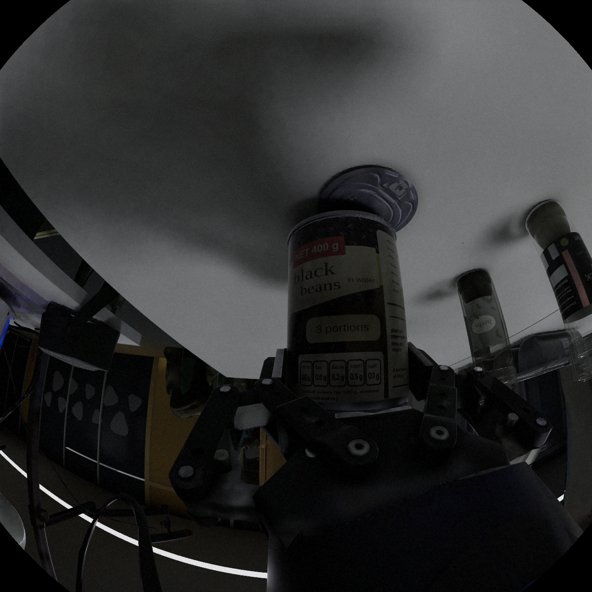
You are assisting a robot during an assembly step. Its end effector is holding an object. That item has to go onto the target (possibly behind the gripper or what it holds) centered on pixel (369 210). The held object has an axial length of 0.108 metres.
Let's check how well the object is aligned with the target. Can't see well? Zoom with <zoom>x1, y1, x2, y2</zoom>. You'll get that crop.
<zoom>150, 50, 480, 380</zoom>
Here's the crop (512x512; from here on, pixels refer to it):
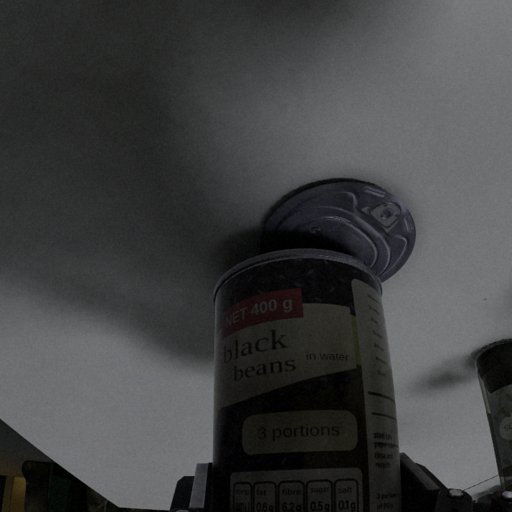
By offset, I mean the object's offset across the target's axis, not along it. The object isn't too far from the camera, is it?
Yes, it is.
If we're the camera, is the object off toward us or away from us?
away from us
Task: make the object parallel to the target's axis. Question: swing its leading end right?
No
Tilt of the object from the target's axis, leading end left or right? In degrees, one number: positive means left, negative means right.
-2.5
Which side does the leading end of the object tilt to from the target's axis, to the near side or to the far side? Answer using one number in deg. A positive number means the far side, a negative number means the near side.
-9.7
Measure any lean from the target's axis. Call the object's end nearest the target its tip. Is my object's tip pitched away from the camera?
No.
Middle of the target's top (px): (339, 248)
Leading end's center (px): (297, 296)
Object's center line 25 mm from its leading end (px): (301, 348)
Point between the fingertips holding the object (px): (299, 474)
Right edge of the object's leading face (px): (381, 288)
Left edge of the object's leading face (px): (217, 306)
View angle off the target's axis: 45.6°
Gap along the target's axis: 9 mm
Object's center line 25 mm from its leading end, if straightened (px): (302, 344)
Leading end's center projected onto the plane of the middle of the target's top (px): (296, 280)
